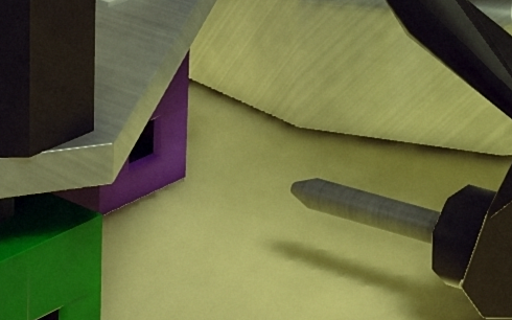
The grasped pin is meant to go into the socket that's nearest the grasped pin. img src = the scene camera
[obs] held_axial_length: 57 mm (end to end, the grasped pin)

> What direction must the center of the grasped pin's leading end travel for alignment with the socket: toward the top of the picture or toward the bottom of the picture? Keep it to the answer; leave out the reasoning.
down
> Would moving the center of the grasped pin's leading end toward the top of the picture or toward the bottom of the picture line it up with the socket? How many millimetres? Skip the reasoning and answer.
down, 2 mm
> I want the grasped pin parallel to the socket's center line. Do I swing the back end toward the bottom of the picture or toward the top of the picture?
down
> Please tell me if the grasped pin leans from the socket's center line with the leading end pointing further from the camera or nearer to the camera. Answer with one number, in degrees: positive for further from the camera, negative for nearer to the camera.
-1
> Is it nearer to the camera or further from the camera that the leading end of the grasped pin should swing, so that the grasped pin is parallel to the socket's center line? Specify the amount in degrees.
further, 1 degree
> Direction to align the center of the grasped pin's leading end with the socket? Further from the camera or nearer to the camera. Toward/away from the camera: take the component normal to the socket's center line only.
further
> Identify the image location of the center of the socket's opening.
(143, 142)
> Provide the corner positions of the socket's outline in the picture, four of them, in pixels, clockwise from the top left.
(131, 131), (156, 119), (156, 154), (131, 166)
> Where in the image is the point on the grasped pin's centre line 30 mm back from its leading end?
(459, 235)
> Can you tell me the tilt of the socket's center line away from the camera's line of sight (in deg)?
53 degrees
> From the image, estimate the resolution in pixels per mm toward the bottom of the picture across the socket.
6.1
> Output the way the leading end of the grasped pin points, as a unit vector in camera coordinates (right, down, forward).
[-0.81, -0.21, 0.54]
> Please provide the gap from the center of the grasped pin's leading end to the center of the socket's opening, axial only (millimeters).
33 mm
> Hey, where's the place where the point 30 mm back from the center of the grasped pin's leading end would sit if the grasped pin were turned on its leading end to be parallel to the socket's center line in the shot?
(453, 248)
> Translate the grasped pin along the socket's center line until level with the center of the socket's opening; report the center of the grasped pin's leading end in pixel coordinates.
(134, 127)
